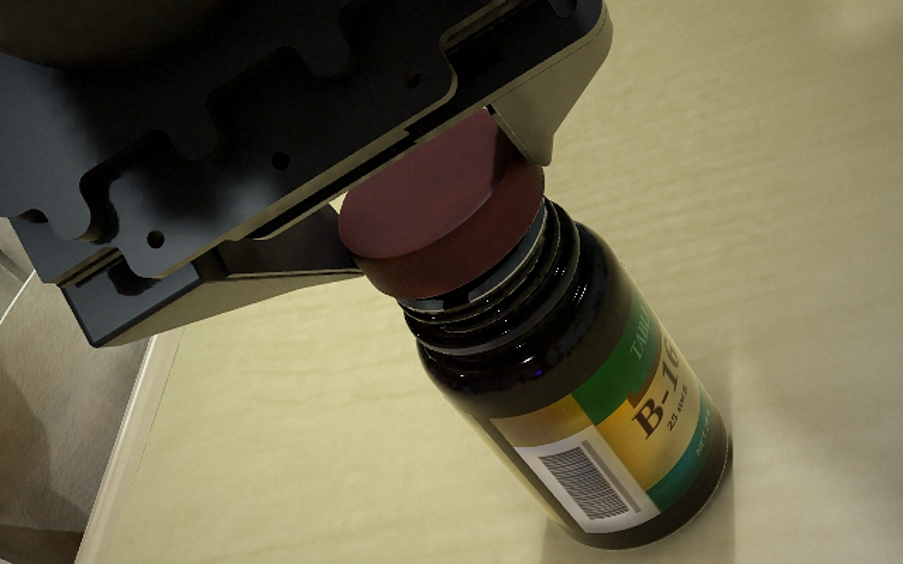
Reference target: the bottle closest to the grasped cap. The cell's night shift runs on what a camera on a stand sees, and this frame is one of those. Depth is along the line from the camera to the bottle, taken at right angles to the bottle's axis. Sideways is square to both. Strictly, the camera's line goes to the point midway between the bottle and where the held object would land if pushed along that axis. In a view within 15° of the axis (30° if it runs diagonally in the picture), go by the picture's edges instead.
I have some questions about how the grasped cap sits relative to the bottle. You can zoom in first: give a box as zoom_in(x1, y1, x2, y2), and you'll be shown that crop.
zoom_in(290, 80, 620, 410)
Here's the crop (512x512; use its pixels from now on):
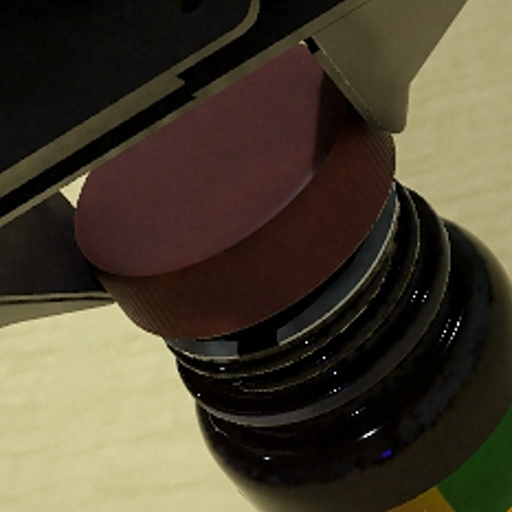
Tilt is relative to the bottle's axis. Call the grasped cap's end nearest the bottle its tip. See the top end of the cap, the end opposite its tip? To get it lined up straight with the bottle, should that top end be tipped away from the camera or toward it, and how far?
Toward the camera, 3 degrees.
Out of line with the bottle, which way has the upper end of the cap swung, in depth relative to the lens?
Away from the lens
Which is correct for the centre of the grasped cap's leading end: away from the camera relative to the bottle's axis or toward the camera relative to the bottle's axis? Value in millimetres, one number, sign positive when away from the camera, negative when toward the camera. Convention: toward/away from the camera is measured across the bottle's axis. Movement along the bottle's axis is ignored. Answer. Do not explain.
0
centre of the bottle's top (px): [267, 242]
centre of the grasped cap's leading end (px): [253, 216]
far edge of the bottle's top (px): [217, 176]
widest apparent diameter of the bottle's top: 283 px
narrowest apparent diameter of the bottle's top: 172 px
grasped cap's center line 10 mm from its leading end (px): [213, 162]
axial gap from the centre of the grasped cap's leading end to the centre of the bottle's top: 4 mm
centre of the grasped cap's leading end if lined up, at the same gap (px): [250, 221]
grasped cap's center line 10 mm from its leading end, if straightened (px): [214, 165]
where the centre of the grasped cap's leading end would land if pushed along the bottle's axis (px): [270, 238]
